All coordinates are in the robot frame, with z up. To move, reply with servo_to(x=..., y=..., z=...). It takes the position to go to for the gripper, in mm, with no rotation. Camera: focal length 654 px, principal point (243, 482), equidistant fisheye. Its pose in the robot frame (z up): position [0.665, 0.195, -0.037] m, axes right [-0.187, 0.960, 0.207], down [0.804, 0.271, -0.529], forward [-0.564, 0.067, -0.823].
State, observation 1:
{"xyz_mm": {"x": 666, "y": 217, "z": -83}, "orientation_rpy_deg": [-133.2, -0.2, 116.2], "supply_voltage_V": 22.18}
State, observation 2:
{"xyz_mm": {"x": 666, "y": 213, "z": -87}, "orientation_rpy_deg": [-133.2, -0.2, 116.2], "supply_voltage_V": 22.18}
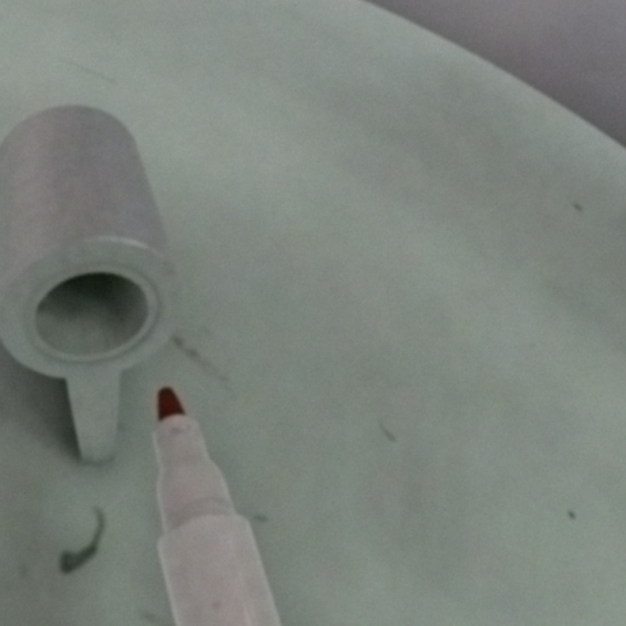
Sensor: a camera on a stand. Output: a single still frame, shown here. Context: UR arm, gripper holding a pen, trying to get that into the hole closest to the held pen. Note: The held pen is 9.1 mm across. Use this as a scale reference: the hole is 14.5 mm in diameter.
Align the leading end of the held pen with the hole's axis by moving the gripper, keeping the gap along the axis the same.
servo_to(x=669, y=208, z=-89)
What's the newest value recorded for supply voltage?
22.18 V
